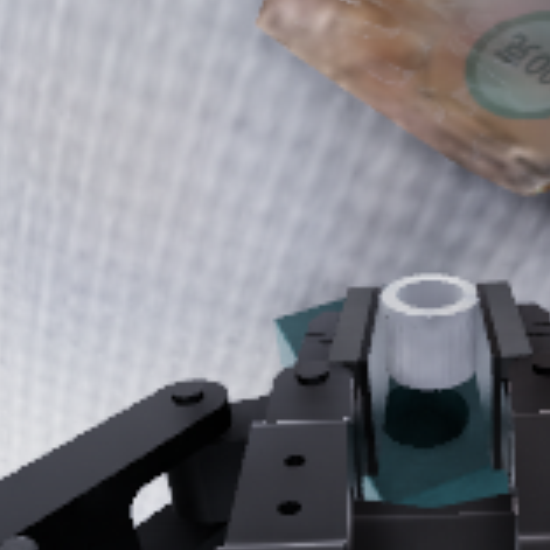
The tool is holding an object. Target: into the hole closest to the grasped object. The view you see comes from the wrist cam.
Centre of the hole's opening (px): [423, 412]
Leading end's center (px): [431, 367]
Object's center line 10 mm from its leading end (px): [430, 323]
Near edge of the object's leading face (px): [431, 391]
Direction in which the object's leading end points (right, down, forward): [0.01, 0.96, 0.29]
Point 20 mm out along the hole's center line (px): [423, 344]
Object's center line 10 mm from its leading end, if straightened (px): [431, 330]
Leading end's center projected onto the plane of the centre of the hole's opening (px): [430, 414]
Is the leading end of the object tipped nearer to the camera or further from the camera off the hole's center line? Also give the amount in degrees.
Nearer, 13.3°
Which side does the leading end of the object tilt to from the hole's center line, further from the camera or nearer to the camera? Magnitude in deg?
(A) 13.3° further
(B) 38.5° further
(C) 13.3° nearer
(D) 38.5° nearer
C
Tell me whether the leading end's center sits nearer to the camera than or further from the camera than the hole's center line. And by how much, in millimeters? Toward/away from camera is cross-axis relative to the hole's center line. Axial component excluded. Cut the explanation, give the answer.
Nearer, 1 mm
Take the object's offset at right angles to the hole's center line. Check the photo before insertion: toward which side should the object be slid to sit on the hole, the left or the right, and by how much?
The left, 2 mm
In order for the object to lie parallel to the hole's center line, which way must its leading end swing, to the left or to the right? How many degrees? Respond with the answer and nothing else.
Left, 1.0°
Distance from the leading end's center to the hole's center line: 2 mm
